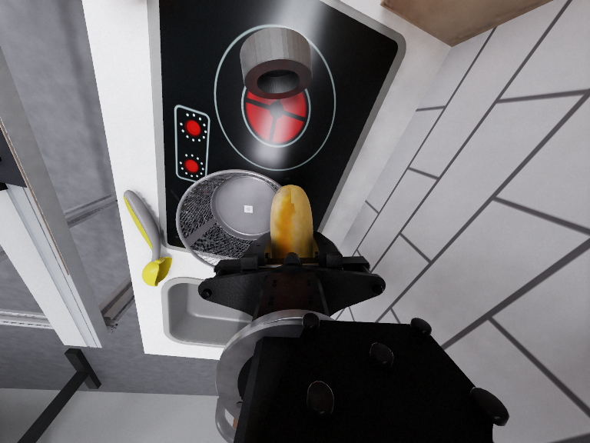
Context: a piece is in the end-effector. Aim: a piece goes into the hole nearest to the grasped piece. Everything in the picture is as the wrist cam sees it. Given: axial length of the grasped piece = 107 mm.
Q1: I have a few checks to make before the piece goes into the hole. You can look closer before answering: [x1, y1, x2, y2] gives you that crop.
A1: [120, 20, 380, 280]
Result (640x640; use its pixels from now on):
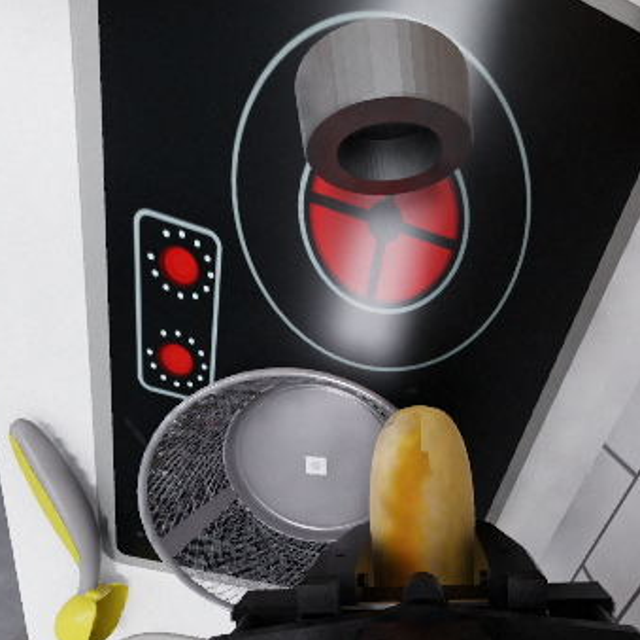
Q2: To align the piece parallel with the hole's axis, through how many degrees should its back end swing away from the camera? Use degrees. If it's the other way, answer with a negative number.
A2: 0
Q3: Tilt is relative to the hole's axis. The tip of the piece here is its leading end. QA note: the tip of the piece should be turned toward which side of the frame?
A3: Left
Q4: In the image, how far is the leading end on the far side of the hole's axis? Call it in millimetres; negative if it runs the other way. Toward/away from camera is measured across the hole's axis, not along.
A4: 8
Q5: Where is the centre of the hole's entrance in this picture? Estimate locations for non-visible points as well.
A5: (390, 155)
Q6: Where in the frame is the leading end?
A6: (418, 405)
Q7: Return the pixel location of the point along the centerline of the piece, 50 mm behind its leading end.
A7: (423, 549)
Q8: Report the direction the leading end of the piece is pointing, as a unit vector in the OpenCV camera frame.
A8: [-0.03, -0.98, -0.21]
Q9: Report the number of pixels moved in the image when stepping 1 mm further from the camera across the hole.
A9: 2.1
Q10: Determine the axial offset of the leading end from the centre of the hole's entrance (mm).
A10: 68 mm
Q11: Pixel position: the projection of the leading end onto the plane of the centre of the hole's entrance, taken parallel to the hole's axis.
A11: (392, 170)
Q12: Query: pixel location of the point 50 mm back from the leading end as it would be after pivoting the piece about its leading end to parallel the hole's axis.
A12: (434, 548)
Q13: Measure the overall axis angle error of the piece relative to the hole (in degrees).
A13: 5°
